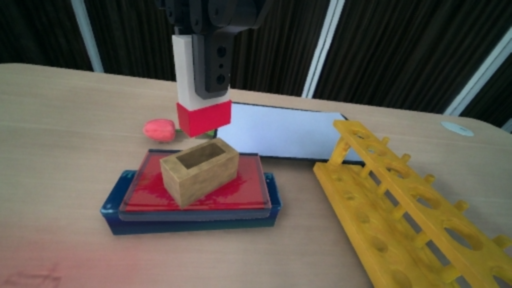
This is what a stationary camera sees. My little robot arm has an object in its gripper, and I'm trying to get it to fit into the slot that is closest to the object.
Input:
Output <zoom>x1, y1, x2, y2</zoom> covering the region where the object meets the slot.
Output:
<zoom>150, 80, 280, 210</zoom>
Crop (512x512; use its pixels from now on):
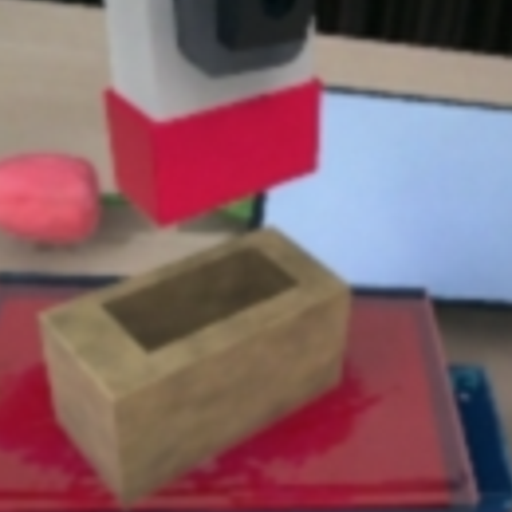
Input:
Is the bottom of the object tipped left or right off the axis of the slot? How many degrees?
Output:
right, 2°
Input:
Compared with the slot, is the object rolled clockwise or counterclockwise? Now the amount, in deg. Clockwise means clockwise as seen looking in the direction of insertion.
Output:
0°
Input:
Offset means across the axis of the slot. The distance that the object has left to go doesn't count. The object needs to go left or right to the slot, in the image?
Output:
Left
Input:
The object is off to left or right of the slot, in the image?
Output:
Right
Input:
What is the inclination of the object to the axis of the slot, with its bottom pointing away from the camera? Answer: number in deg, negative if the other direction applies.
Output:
1
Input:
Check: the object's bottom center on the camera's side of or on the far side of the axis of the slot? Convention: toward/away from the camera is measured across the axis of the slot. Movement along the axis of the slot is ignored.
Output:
far side
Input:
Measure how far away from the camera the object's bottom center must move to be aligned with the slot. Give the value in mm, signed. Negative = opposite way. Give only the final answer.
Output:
-2
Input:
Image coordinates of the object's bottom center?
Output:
(221, 180)
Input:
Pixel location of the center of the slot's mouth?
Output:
(205, 293)
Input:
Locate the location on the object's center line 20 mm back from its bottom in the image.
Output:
(218, 90)
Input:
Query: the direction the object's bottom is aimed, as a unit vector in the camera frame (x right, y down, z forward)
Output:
[-0.12, 0.80, 0.59]
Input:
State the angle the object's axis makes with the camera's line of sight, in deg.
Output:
58°
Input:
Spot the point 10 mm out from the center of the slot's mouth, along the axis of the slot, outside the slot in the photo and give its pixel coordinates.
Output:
(204, 258)
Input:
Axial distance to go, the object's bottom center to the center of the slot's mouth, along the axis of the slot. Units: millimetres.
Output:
28 mm
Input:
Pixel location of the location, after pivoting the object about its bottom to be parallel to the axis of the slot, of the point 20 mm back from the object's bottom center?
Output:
(221, 90)
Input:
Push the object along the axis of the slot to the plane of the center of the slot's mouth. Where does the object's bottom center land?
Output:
(221, 287)
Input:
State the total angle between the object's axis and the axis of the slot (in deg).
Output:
2°
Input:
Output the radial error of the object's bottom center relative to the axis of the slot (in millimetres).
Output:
4 mm
